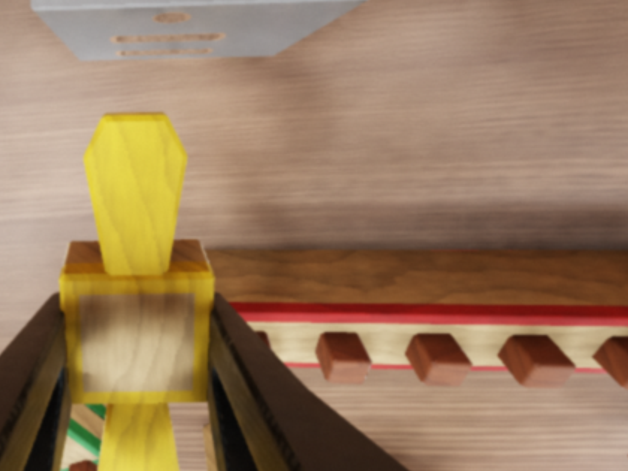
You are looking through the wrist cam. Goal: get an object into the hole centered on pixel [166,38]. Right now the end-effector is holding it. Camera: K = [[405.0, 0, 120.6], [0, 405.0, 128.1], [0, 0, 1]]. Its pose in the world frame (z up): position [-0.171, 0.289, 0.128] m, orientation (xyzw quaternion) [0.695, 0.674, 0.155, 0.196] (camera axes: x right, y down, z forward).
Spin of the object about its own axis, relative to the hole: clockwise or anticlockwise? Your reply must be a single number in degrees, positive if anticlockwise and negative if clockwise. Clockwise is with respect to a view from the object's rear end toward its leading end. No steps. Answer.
-3

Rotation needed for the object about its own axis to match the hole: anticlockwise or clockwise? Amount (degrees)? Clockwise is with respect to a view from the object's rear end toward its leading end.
3° anticlockwise

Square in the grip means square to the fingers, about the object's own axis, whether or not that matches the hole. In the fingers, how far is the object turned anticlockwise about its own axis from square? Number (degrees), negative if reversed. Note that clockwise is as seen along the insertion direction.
-2

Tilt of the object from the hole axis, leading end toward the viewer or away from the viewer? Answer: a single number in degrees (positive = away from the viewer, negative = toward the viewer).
-13

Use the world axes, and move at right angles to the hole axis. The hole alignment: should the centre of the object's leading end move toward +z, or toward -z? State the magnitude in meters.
0.005 m -z

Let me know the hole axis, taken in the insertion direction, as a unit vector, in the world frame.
[-0.87, 0.00, -0.49]

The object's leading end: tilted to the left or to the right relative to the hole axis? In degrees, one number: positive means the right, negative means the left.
1

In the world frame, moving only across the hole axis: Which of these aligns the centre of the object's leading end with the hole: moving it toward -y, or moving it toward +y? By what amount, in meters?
0.007 m +y

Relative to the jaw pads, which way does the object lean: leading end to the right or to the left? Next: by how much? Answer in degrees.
1° left

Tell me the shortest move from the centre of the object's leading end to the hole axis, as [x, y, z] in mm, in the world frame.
[2.6, 6.6, -4.6]

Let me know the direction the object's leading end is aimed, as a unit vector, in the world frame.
[-0.96, 0.01, -0.28]

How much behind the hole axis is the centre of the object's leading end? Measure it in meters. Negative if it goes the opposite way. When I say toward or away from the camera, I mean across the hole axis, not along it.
-0.005

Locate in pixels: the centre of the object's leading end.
(134, 113)

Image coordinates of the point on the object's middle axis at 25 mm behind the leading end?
(135, 234)

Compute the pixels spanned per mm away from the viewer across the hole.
1.1

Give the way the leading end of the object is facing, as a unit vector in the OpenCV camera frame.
[-0.02, -0.98, -0.21]

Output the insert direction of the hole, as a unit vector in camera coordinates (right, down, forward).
[-0.01, -1.00, 0.01]

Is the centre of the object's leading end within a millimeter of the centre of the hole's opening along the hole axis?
No

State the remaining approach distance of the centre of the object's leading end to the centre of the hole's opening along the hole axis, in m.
0.015 m

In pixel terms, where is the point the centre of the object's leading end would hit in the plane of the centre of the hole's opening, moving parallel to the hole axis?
(133, 33)

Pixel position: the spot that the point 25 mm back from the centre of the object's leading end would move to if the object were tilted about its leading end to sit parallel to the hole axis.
(136, 245)

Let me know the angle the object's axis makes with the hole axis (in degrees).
13

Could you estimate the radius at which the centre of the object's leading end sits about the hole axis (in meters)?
0.008
